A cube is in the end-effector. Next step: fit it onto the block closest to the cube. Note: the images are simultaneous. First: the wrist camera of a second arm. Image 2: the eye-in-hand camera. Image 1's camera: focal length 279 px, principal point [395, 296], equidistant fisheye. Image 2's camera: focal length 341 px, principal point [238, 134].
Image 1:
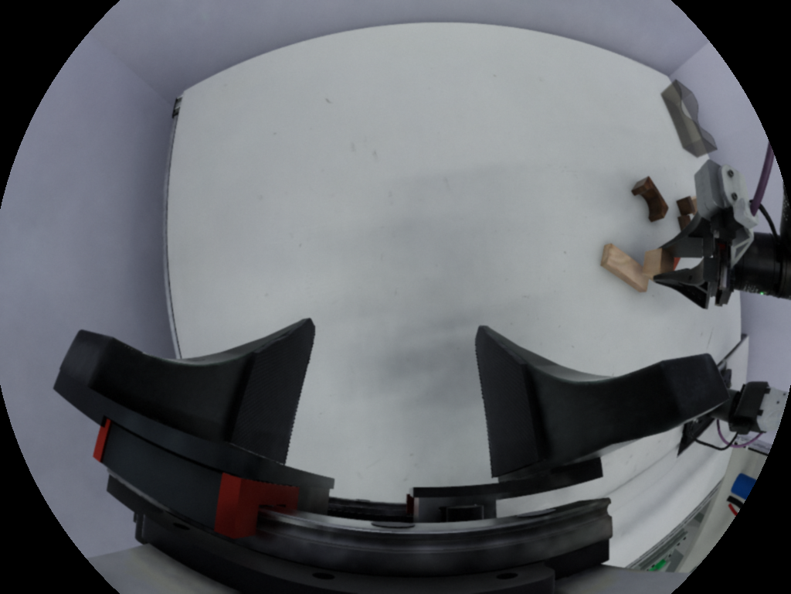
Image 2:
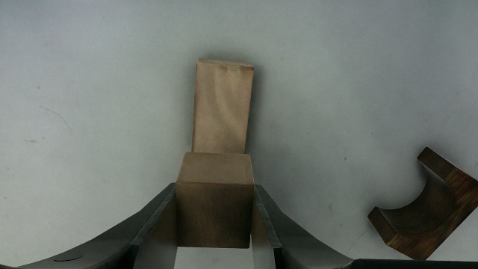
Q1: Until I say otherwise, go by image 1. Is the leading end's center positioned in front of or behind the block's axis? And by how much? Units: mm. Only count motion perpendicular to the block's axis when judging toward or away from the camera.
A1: Behind, 4.3 mm

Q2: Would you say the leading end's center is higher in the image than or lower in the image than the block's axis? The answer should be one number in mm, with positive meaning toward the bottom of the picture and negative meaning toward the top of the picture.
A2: 2.7

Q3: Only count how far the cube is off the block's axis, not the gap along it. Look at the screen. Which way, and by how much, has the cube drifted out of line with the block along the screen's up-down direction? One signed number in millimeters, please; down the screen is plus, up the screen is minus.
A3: +2.7 mm

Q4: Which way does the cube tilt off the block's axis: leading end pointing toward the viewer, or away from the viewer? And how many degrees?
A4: Away, 1°

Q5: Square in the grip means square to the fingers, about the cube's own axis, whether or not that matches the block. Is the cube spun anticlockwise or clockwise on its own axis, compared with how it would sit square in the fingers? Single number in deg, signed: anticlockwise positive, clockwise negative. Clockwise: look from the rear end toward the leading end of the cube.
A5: -2

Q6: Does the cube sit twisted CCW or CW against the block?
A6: It sits twisted 2° CCW.
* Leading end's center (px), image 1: [650, 267]
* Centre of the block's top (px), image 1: [630, 268]
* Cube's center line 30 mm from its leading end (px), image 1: [667, 264]
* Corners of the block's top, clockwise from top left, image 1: [611, 242], [650, 272], [646, 292], [607, 264]
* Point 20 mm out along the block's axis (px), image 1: [640, 266]
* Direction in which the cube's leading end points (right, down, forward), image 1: [0.01, 0.03, 1.00]
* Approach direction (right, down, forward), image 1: [0.00, 0.03, 1.00]
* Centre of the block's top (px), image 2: [218, 144]
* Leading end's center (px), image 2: [216, 181]
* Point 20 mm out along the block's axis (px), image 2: [217, 160]
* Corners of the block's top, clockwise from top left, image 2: [196, 61], [254, 67], [237, 214], [187, 211]
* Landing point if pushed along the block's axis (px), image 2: [217, 153]
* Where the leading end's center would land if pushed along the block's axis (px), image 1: [632, 270]
